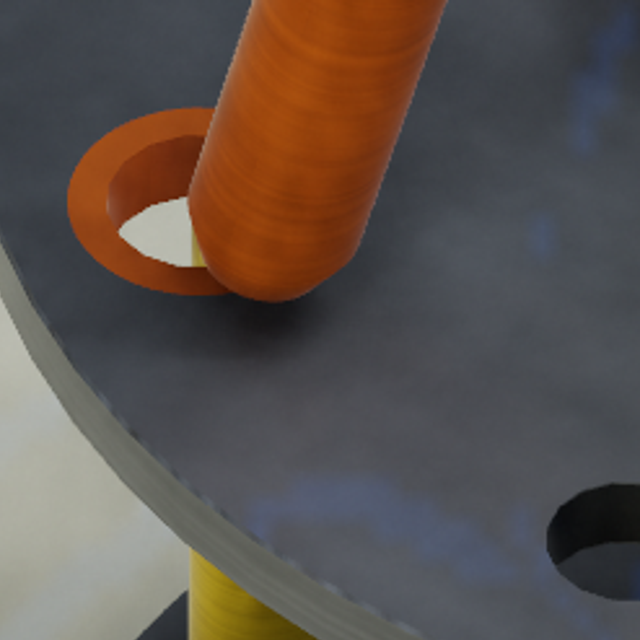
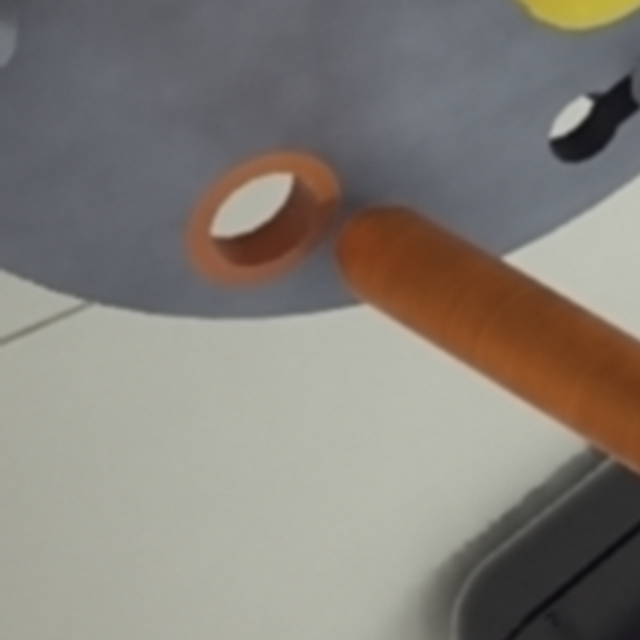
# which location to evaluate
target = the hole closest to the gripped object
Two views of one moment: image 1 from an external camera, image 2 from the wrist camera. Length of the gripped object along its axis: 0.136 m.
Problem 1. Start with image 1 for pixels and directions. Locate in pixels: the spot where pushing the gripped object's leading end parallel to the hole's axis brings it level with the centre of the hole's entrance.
(260, 300)
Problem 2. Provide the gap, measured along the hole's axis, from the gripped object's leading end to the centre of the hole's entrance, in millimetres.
4.5 mm
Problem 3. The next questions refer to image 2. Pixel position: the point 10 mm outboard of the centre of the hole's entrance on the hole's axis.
(309, 271)
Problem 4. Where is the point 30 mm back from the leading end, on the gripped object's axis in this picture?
(546, 349)
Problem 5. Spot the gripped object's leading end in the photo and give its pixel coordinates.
(365, 240)
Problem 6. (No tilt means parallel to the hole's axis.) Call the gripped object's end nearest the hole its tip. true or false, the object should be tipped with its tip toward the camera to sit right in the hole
true
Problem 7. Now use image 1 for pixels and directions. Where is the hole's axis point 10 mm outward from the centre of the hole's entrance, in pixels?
(200, 96)
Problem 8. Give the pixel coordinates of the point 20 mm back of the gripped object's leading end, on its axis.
(331, 53)
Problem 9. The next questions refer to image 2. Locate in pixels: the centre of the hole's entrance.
(265, 220)
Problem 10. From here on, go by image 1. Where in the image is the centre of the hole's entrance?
(199, 201)
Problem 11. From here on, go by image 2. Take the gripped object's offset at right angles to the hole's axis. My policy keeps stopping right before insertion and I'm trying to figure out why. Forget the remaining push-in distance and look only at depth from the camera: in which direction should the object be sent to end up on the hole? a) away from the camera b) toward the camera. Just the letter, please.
b
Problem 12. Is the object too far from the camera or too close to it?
Too far from the camera, by 7.7 mm.
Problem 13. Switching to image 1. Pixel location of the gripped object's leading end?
(261, 253)
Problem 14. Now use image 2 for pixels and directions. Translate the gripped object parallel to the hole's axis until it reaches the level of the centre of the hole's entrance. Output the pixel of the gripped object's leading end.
(345, 218)
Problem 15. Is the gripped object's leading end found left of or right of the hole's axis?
Right
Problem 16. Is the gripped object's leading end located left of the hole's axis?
No
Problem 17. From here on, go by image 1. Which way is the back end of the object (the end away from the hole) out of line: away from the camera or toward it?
Toward it
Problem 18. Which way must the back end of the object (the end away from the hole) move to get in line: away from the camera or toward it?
Away from the camera
